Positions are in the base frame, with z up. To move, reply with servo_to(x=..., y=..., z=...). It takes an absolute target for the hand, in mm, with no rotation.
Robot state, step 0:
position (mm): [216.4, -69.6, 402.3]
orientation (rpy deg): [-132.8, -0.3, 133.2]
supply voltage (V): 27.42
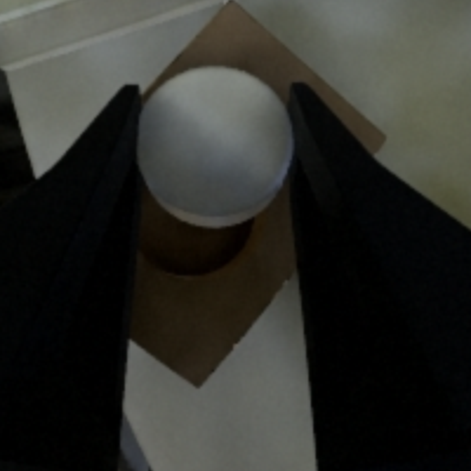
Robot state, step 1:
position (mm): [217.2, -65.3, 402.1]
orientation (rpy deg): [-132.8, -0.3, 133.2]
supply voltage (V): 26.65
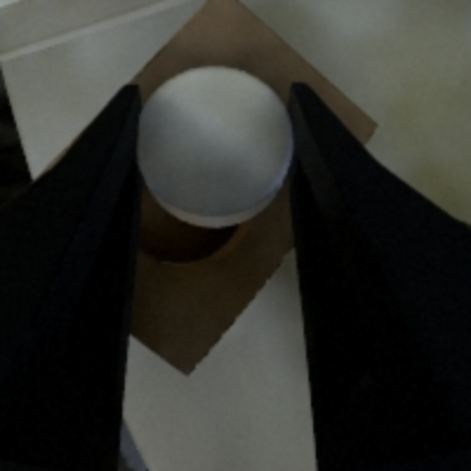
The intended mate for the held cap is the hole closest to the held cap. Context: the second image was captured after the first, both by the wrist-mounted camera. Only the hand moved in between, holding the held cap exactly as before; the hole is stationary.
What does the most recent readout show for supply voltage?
26.65 V

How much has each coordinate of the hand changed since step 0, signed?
[0.8, 4.3, -0.2]

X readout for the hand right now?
217.2 mm
